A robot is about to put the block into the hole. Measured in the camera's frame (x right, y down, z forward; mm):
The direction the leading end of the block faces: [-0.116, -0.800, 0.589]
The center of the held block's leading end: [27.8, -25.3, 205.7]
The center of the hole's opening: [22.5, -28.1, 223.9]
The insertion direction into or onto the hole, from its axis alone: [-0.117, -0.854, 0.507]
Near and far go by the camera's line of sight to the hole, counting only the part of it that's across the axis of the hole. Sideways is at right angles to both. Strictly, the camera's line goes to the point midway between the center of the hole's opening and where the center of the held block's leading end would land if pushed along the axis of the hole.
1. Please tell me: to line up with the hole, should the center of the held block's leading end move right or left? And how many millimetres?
7 mm left
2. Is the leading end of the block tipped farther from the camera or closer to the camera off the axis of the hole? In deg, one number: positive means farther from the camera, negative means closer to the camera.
5
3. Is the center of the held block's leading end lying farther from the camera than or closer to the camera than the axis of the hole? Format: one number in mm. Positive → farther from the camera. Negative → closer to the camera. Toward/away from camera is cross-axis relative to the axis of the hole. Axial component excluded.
-13
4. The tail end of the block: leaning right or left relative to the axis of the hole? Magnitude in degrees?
1° right
